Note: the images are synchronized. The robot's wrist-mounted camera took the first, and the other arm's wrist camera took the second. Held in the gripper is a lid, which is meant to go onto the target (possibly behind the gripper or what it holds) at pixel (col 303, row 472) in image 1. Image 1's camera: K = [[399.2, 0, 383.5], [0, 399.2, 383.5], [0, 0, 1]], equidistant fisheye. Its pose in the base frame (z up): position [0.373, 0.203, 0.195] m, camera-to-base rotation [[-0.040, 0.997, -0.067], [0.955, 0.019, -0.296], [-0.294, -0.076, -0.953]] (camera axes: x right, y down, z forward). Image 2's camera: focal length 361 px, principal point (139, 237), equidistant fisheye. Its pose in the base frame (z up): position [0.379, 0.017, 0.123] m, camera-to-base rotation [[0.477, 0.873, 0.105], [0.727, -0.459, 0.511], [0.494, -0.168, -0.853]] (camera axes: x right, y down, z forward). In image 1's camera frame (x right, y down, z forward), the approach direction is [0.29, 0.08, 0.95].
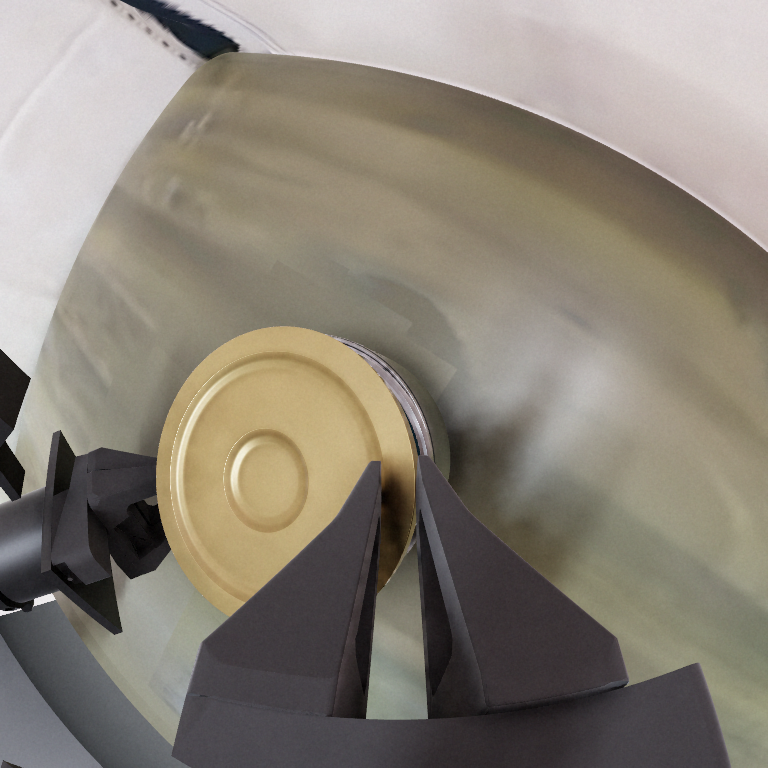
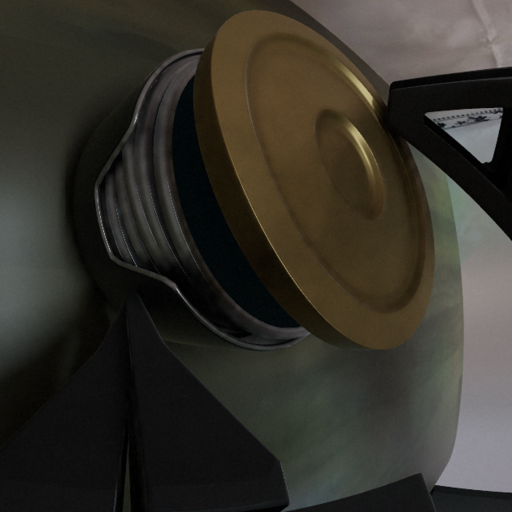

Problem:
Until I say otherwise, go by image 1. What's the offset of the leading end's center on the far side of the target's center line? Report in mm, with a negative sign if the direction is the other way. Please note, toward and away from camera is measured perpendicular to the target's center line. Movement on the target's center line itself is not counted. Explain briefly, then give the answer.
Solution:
Image 1: leading end at (272, 480), target at (303, 472)
Image 2: leading end at (338, 169), target at (287, 184)
Let g be the gap along the axis, d the offset away from image 1's camera, and s the offset downward in image 1
s ≈ 0.2 mm
In image 1 it looks 11.9 mm out along the axis: 0.5 g + 0.87 d = 11.9
In image 2 it looks 17.5 mm out along the axis: 0.83 g - 0.48 d + 0.28 s = 17.5
Solving: g = 21.7 mm, d = 1.2 mm
=> 1.2
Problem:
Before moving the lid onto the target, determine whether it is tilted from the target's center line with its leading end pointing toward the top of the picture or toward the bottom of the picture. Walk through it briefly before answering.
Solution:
Leading end at (272, 480)
10 mm back along its center line: (256, 480)
If it were straight, that would be at (256, 484)
The difference has a component of 3.8 px toward the top of the picture
At about 2.91 px/mm, that's 3.8 / 2.91 = 1.3 mm
Its back end leans asin(1.3 / 10) = 7° that way, so its leading end points toward the bottom of the picture
=> Down
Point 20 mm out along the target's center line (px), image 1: (277, 478)
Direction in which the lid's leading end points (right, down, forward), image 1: [0.31, 0.21, 0.93]
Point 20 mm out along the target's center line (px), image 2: (334, 167)
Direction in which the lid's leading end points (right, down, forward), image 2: [-0.41, 0.27, 0.87]
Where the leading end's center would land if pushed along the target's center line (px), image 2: (286, 186)
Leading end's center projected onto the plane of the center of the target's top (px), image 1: (300, 473)
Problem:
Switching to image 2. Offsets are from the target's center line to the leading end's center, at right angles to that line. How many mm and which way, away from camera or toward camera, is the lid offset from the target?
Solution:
1.1 mm toward the camera.
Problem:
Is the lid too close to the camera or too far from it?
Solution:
Too close
